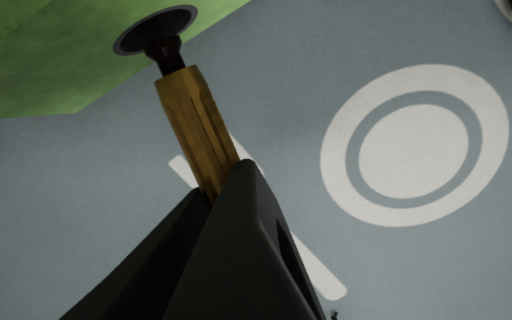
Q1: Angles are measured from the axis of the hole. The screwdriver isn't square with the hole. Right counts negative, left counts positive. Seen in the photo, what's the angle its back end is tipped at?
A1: 4°
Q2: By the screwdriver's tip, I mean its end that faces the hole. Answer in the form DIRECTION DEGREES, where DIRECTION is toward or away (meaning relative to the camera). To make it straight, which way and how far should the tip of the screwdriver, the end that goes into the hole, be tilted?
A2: away 9
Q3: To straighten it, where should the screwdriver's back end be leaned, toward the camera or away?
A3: It should be leaned toward the camera.
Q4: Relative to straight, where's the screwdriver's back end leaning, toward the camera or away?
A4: It's leaning away from the camera.
